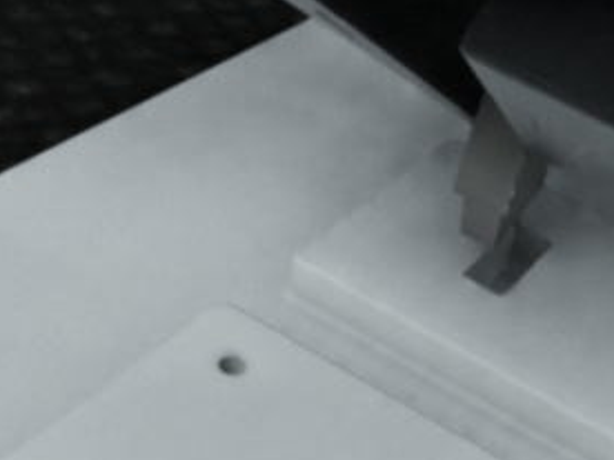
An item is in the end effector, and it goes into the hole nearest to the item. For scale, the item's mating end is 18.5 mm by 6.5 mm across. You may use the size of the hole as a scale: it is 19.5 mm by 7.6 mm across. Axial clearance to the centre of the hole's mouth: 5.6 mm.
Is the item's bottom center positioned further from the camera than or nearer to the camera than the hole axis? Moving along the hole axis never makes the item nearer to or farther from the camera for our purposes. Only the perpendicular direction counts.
further

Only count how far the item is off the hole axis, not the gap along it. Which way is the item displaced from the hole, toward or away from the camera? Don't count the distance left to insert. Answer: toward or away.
away

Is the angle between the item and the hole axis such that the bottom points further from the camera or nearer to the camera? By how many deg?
further, 11.1 deg

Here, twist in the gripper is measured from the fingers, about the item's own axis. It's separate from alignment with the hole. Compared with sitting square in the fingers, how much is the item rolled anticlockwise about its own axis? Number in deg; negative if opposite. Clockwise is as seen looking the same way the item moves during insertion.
2.0

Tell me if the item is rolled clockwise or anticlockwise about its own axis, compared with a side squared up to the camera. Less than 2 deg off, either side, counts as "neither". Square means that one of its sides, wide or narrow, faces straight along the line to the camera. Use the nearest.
clockwise

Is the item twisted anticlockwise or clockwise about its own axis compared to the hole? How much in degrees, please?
anticlockwise, 2.8 deg

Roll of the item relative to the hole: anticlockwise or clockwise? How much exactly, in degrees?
anticlockwise, 2.8 deg

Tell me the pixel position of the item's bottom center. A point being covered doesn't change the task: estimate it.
(502, 207)

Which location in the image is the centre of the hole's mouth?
(510, 258)

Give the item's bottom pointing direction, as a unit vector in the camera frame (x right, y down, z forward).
[-0.15, 0.57, 0.80]

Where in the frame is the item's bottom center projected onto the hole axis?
(518, 231)

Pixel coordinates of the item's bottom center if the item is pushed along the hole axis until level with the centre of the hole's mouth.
(495, 234)

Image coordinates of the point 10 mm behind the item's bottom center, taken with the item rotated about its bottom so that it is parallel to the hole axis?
(517, 156)

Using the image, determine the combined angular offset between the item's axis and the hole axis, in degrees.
11.7 deg
